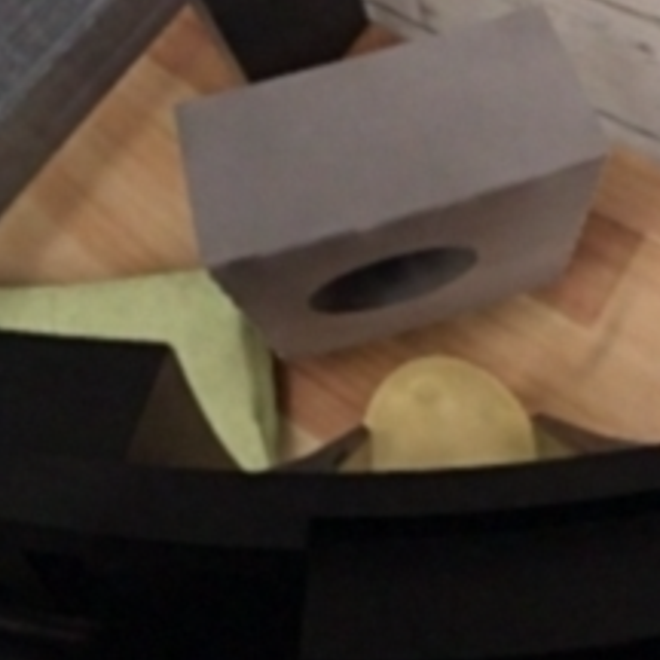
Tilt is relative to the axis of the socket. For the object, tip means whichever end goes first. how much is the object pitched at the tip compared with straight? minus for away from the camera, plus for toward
+6°
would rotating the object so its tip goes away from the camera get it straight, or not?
yes
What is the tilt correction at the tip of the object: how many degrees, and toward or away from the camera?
6° away from the camera
